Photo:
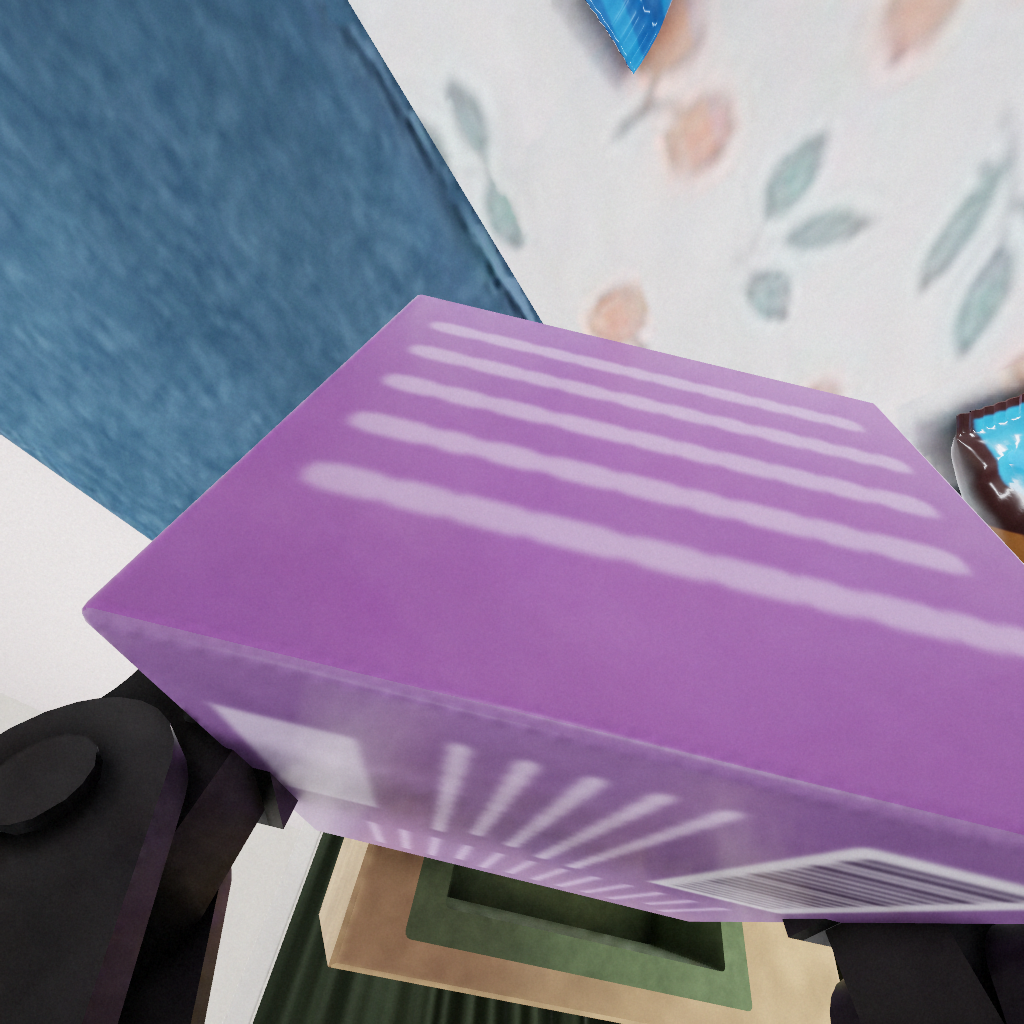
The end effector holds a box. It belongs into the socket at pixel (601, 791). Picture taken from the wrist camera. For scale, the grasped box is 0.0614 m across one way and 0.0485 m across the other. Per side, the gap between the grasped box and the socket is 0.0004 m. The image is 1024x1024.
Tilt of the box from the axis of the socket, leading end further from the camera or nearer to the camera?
Further
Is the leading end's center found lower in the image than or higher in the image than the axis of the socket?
Higher
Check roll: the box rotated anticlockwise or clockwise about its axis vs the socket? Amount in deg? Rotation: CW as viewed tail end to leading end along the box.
0°
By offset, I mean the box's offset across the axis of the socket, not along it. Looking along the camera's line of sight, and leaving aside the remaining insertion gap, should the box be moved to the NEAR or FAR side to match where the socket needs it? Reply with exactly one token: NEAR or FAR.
FAR
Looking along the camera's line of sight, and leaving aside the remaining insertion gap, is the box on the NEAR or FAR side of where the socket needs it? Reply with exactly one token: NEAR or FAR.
NEAR
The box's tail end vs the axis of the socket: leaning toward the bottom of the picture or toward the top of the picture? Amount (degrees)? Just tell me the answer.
11° up
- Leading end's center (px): [524, 716]
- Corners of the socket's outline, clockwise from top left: [501, 646], [700, 718], [725, 972], [444, 907]
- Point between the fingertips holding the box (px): [566, 592]
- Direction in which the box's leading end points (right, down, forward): [-0.17, 0.69, 0.70]
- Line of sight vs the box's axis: 21°
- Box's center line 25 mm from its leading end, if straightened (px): [589, 687]
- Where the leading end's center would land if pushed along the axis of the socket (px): [495, 729]
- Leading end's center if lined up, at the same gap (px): [644, 788]
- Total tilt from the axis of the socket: 15°
